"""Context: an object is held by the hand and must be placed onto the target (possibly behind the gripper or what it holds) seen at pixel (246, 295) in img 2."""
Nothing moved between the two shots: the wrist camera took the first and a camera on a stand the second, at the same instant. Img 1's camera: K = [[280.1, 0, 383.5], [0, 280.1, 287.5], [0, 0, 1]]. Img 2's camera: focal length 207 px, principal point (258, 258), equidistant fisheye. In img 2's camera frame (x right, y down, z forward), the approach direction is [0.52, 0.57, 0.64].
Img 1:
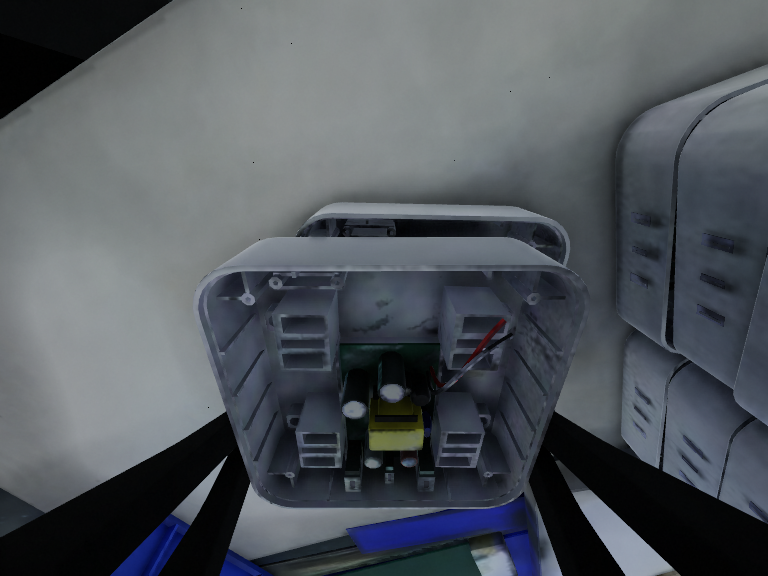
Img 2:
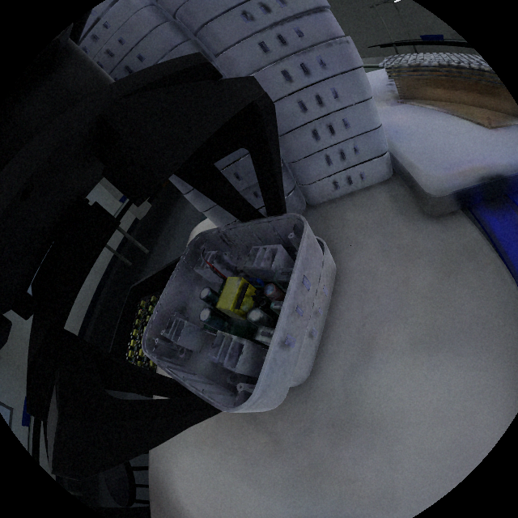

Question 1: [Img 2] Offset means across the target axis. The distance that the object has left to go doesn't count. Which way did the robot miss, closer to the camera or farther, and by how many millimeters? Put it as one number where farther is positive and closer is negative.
-8.8 mm
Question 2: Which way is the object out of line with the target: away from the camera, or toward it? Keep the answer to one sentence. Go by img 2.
It is out of line toward the camera.
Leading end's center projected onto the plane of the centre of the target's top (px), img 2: (243, 316)
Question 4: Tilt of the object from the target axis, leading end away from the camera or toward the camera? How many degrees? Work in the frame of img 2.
0°
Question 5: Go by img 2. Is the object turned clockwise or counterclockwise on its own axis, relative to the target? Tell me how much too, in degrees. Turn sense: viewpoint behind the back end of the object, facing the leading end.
1° counterclockwise
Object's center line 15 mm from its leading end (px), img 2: (218, 299)
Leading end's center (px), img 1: (388, 361)
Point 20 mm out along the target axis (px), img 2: (227, 280)
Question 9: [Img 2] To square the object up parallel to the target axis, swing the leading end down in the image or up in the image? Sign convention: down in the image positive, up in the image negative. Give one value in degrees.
0
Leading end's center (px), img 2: (234, 310)
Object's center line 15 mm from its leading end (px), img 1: (389, 393)
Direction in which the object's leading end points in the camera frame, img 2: [0.53, 0.56, 0.64]
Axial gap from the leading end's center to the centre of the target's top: 9.0 mm
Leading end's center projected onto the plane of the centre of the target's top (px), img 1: (388, 346)
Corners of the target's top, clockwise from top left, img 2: (226, 243), (330, 233), (287, 392), (178, 342)
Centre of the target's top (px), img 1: (424, 337)
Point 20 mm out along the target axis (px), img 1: (432, 374)
